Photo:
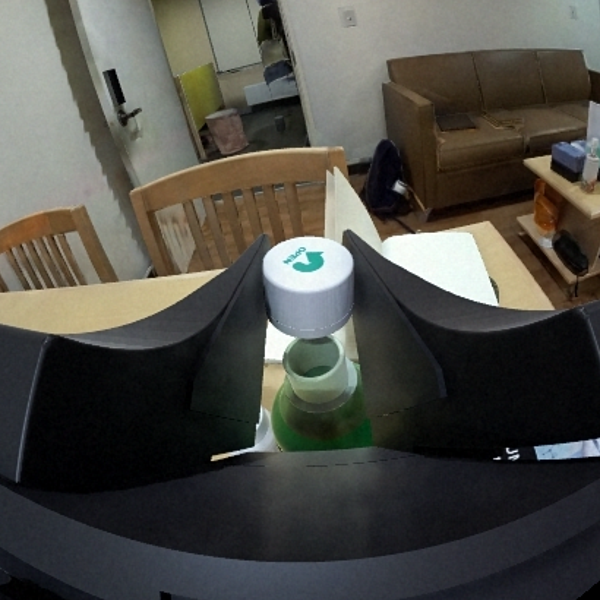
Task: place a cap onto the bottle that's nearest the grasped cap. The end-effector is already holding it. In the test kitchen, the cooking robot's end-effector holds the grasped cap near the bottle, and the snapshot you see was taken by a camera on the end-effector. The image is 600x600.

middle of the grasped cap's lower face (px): [309, 306]
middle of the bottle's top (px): [312, 355]
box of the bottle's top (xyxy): [281, 331, 344, 381]
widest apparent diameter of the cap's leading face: 87 px
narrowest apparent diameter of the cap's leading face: 61 px
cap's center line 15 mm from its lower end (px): [308, 273]
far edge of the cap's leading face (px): [301, 279]
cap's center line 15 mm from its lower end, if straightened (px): [301, 275]
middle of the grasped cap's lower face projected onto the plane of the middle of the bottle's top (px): [320, 347]
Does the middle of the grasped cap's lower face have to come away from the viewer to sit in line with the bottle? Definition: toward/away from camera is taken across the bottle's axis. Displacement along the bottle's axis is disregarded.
no
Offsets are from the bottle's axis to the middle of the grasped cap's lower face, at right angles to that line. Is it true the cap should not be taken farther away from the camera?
Yes
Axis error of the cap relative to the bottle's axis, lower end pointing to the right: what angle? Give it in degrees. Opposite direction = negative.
-9
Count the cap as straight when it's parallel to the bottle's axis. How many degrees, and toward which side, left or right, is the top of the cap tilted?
9 degrees, right
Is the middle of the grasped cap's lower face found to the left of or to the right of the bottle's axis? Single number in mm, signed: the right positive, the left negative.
+3.6
